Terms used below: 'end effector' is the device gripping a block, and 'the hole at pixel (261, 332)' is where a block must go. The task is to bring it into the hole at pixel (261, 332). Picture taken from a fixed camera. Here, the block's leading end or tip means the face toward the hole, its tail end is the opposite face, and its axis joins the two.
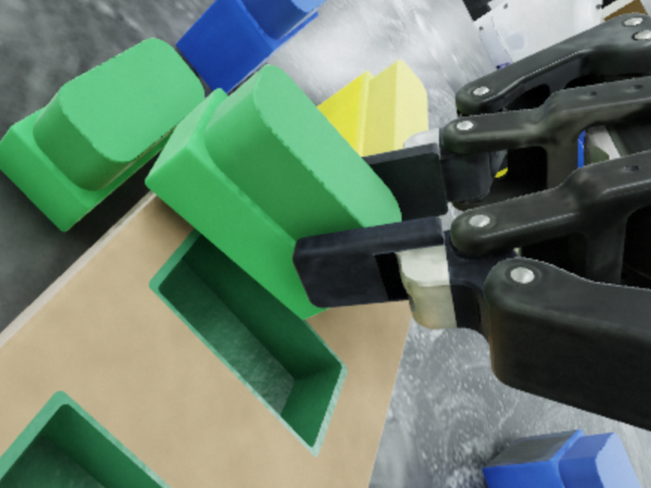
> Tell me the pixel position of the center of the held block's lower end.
(242, 223)

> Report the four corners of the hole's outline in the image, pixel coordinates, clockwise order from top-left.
(212, 220), (342, 366), (312, 449), (156, 288)

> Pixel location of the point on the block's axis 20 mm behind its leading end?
(291, 190)

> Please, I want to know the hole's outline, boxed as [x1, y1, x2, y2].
[156, 220, 342, 449]

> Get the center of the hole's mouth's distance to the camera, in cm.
15.5 cm

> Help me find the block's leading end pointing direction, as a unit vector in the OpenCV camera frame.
[-0.70, 0.40, 0.59]

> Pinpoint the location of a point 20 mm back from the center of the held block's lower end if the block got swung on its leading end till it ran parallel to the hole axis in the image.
(289, 193)

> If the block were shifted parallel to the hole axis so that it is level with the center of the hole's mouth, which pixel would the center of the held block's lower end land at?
(233, 228)

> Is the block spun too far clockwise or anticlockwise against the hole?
anticlockwise

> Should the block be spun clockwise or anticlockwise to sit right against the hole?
clockwise

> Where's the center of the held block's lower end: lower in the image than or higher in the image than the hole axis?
Higher

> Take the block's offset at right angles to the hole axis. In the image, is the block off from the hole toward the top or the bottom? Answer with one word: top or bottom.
top

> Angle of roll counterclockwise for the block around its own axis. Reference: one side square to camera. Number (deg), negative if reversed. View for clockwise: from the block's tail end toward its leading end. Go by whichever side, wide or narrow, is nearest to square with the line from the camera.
25

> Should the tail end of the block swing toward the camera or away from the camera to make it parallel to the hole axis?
Toward

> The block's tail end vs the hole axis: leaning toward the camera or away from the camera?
Away

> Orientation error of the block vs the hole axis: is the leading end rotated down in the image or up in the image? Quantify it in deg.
Down, 1 degree
